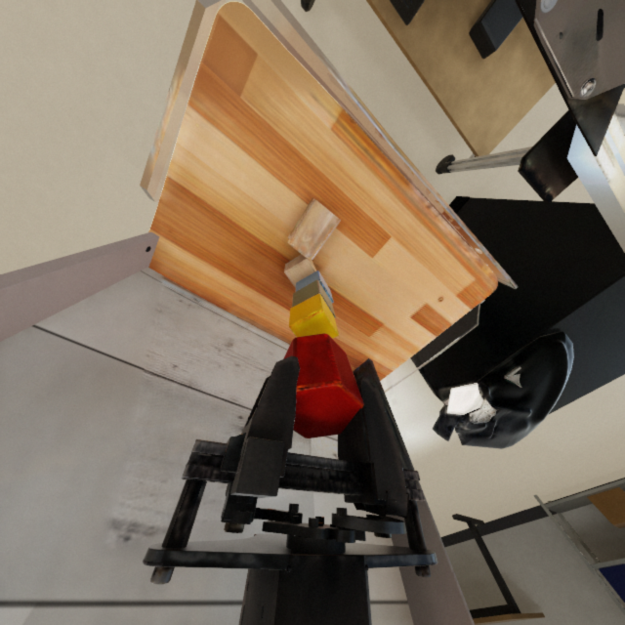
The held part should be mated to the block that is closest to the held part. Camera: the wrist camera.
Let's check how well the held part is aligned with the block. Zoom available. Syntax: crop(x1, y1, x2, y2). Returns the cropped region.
crop(260, 280, 440, 460)
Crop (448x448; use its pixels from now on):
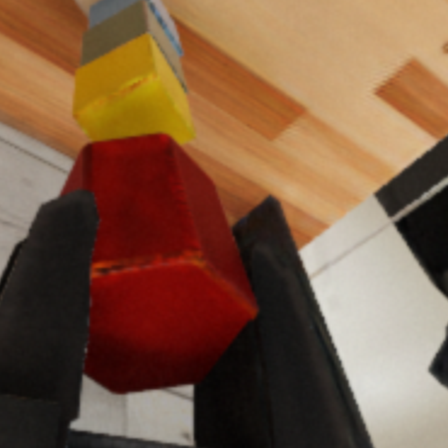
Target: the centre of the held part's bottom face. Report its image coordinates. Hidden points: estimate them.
[134, 194]
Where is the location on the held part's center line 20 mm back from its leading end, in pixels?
[142, 252]
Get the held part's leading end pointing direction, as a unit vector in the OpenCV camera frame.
[-0.08, -0.46, 0.88]
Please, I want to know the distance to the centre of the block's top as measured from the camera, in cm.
15.6 cm
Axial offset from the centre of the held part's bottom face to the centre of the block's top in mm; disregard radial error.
26.2 mm
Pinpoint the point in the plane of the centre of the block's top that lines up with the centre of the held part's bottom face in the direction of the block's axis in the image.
[129, 134]
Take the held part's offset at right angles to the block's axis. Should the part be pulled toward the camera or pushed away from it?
pulled
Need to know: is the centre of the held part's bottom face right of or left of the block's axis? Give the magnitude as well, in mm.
left, 1.9 mm
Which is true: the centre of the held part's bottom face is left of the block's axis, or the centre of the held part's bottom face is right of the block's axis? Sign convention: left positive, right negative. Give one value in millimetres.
+1.9
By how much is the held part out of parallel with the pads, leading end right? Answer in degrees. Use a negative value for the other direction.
+1
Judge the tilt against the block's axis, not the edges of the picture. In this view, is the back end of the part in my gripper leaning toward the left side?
No
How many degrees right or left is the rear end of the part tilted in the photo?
2° right.
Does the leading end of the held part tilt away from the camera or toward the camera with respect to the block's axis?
away
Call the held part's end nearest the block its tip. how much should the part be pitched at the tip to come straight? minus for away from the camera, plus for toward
+3°
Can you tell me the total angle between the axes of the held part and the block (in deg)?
4°
